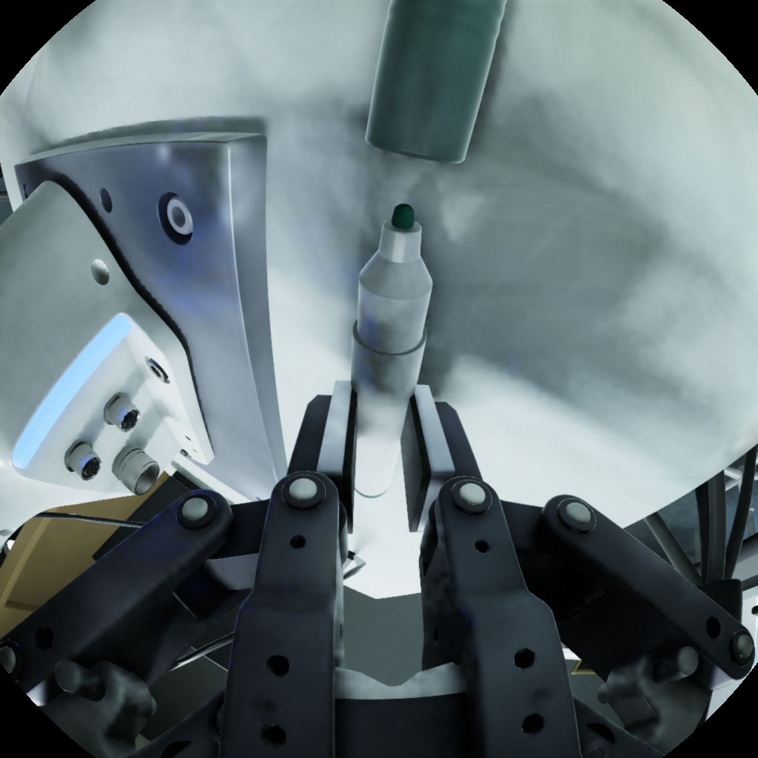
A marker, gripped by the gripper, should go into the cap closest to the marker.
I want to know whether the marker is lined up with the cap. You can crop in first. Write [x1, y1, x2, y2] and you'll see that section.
[330, 80, 580, 330]
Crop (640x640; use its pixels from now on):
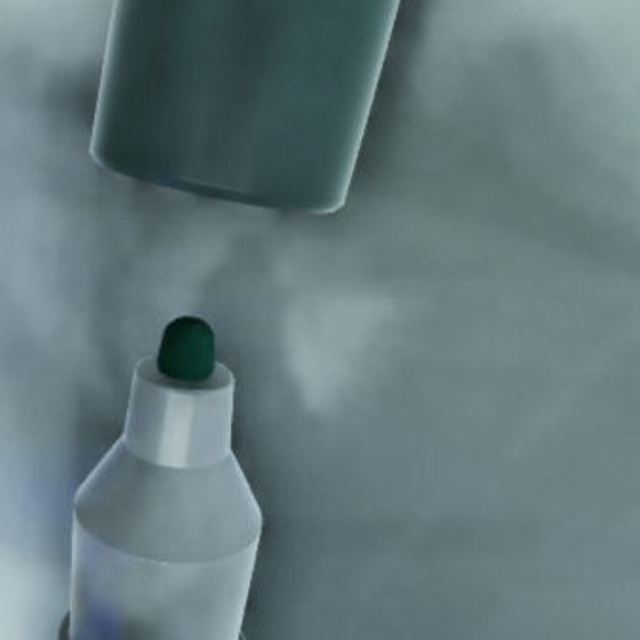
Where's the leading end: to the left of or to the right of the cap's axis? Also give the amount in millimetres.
0 mm
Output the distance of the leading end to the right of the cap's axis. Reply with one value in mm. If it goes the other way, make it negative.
0
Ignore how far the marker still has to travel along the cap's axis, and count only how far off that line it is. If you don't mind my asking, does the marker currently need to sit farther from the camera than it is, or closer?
farther
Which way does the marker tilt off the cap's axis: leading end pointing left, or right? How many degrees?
left, 5°
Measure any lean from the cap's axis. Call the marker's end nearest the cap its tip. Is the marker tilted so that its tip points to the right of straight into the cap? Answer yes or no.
no
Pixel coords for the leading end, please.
(191, 319)
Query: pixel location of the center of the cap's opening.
(216, 177)
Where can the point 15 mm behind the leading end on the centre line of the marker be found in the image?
(169, 496)
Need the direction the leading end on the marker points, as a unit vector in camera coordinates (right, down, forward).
[0.07, -0.63, -0.77]
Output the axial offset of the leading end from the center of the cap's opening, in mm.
10 mm
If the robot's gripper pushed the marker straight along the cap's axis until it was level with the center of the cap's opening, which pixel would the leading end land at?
(220, 184)
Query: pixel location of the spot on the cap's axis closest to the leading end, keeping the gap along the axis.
(188, 306)
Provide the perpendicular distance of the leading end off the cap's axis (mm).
3 mm
